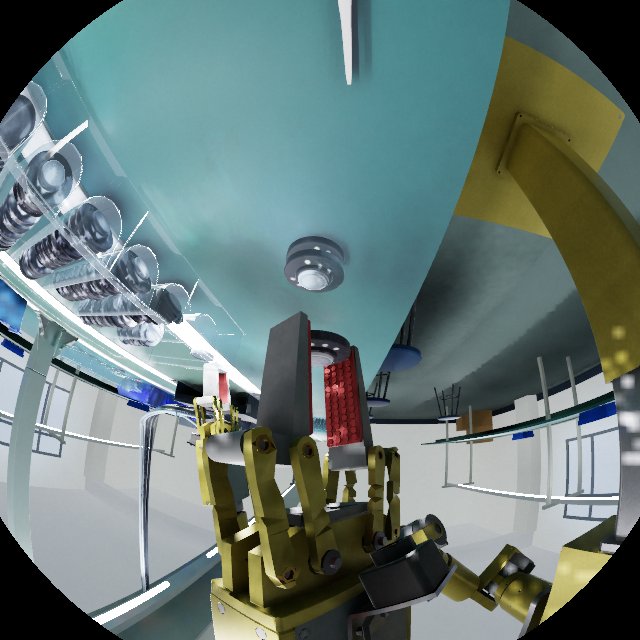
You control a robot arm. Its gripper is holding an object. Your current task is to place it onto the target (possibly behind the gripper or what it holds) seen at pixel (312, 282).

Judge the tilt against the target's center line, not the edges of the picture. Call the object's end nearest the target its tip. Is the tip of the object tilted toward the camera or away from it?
away

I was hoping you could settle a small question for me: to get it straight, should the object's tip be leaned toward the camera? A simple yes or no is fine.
Yes

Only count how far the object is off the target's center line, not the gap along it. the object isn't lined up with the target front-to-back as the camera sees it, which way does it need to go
forward, toward the camera
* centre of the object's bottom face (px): (317, 345)
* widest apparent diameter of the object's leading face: 65 px
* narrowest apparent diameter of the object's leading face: 28 px
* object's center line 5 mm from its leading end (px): (317, 353)
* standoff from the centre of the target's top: 35 mm
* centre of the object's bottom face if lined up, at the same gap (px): (305, 336)
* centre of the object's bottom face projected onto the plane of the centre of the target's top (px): (322, 293)
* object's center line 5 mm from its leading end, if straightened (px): (316, 353)
